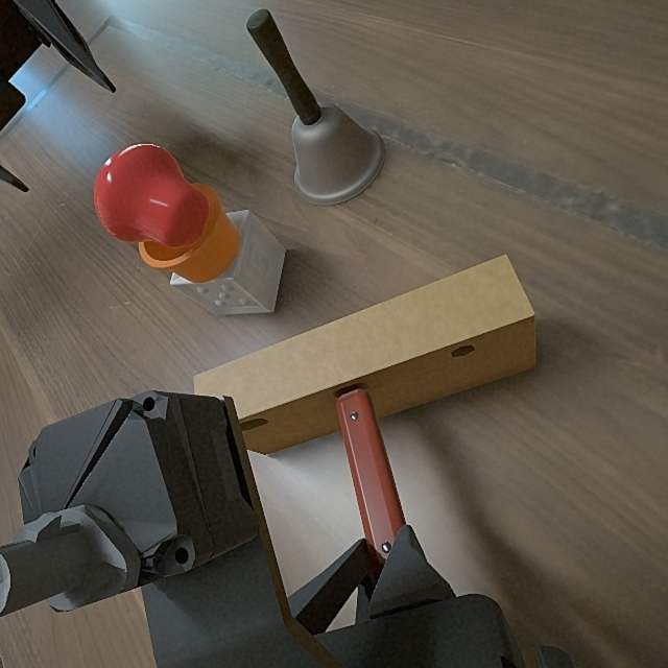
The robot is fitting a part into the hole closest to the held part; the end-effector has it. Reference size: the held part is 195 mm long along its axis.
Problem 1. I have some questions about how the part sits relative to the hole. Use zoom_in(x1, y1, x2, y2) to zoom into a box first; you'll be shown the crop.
zoom_in(250, 340, 440, 530)
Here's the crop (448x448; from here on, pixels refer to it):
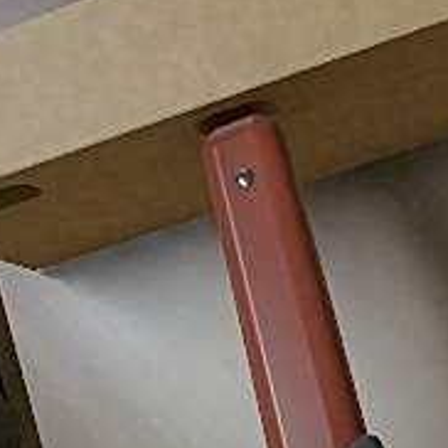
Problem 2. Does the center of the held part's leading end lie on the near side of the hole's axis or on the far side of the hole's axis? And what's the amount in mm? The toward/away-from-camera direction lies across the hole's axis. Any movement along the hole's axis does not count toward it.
4 mm to the near side
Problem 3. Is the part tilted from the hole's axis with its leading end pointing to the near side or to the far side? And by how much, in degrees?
6° to the far side
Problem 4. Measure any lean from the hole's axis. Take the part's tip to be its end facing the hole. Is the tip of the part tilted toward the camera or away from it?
away
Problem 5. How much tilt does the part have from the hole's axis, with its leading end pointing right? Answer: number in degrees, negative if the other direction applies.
-1
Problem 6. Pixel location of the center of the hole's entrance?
(235, 117)
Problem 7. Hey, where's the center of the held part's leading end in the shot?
(239, 126)
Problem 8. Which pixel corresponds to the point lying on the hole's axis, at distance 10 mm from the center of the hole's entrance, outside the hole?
(246, 162)
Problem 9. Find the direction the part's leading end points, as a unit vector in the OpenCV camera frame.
[-0.20, -0.80, 0.57]
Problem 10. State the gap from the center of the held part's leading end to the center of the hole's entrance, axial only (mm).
4
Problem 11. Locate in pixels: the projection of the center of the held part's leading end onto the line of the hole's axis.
(239, 133)
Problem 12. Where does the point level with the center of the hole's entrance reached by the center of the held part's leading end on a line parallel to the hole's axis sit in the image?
(235, 110)
